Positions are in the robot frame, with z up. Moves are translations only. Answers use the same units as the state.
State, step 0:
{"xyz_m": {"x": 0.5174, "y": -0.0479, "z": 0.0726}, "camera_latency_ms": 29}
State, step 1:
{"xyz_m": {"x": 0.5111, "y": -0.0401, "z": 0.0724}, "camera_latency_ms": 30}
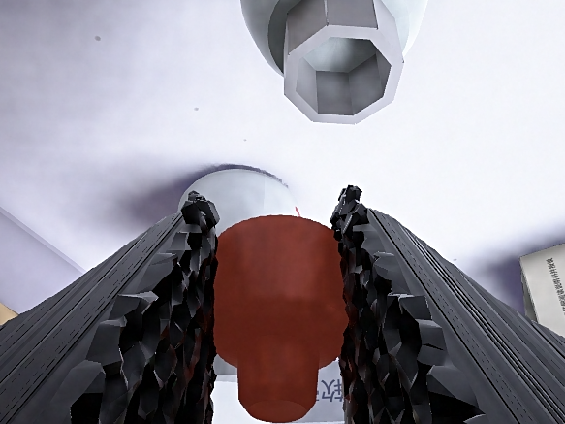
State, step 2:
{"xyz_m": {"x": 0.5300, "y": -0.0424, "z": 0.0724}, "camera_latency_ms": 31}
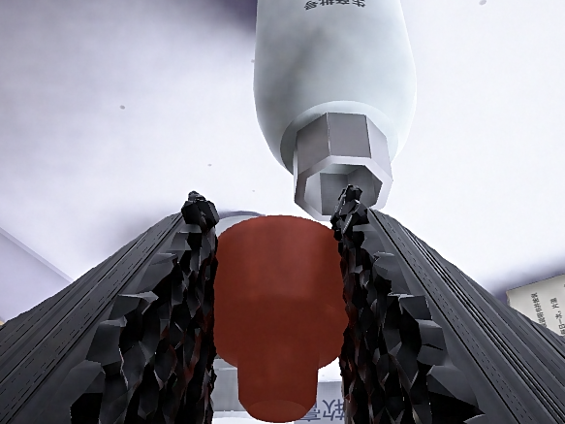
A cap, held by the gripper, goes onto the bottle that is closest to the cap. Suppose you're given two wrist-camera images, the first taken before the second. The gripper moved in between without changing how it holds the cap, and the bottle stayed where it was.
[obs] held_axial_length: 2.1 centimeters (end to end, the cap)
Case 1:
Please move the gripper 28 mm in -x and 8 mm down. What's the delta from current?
{"x": -0.0280, "y": 0.0000, "z": -0.0080}
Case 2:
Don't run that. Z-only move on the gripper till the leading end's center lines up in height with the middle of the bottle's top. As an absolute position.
{"x": 0.5300, "y": -0.0424, "z": 0.0610}
